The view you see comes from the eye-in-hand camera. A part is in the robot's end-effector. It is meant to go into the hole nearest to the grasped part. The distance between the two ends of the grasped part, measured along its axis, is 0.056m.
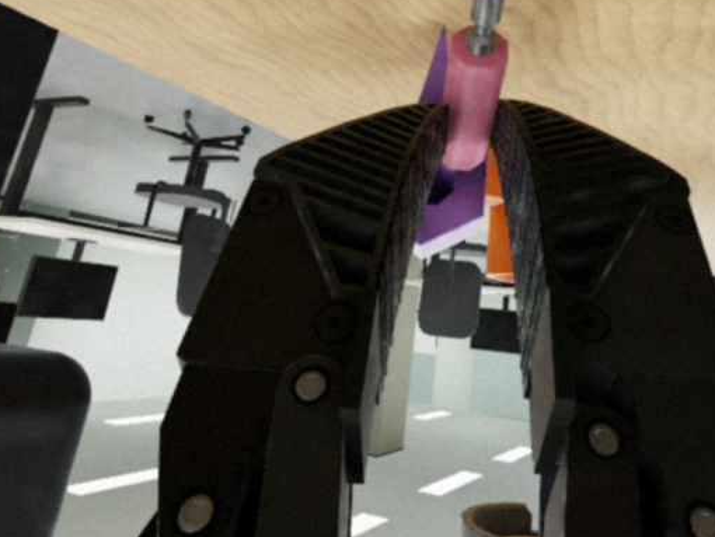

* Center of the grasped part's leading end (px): [460, 150]
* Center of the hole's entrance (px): [427, 175]
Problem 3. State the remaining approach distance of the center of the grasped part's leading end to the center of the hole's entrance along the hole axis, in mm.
Unclear from nearly end-on: roughly 0 to 7 mm. A side view would help.
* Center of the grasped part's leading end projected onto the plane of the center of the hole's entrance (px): [460, 152]
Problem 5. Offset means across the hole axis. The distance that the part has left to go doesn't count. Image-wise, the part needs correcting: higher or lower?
Lower
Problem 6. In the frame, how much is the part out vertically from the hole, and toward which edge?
5.9 mm, toward the top edge
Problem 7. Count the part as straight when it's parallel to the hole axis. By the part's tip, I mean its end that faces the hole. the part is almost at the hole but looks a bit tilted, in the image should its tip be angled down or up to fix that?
its tip should be angled up.
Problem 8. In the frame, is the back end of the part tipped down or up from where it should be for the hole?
up
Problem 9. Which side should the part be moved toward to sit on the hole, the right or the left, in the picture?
left
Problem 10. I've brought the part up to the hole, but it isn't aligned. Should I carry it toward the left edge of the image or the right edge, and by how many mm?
The left edge, 8.1 mm
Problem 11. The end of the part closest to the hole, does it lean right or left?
It leans left.
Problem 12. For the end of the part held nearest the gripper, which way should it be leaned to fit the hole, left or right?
left
